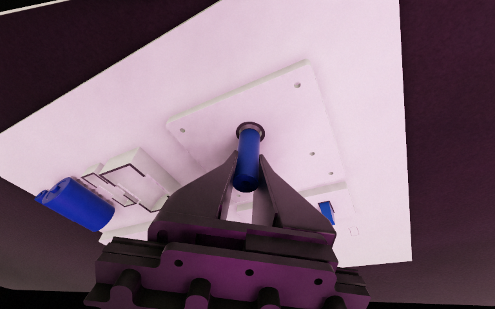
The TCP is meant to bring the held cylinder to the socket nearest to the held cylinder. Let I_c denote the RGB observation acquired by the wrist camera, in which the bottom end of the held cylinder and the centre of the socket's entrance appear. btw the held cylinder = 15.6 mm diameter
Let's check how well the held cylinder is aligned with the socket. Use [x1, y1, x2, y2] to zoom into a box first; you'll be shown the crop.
[190, 100, 310, 220]
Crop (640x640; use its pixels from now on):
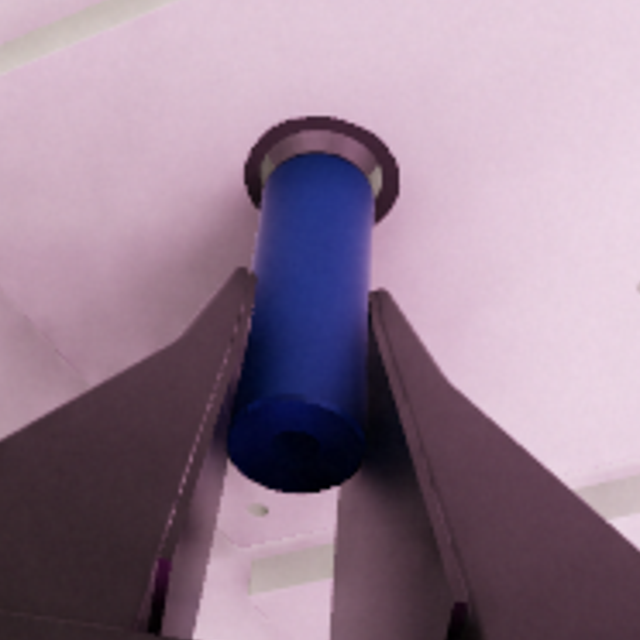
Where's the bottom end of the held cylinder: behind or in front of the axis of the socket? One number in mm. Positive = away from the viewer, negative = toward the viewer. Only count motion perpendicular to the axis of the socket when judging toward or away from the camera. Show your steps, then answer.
Leading end at (318, 196), socket at (320, 179)
Gap along the axis ≈ 1.7 mm
Pushed straight in, it lands at (319, 188)
Its miss has a component of 9.6 px away from the viewer
Scale that way ≈ 5.47 px/mm
Offset = 9.6 / 5.47 = 1.8 mm
So: 1.8
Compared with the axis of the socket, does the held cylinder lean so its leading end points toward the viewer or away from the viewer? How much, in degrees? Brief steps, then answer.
Leading end at (318, 196)
30 mm back along its center line: (305, 335)
If it were straight, that would be at (302, 353)
The difference has a component of 17.1 px toward the viewer
At about 5.54 px/mm, that's 17.1 / 5.54 = 3.1 mm
Its rear end leans asin(3.1 / 30) = 6° that way, so its leading end points away from the viewer
So: Away, 6 degrees
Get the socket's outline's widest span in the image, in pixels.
123 px
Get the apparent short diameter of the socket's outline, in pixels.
94 px
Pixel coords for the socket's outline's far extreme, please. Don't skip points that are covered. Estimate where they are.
(316, 225)
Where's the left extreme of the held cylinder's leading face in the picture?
(262, 191)
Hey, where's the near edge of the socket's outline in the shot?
(325, 130)
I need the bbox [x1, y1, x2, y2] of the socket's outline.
[259, 130, 382, 225]
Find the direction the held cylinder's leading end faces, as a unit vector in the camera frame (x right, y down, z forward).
[0.06, -0.62, 0.78]
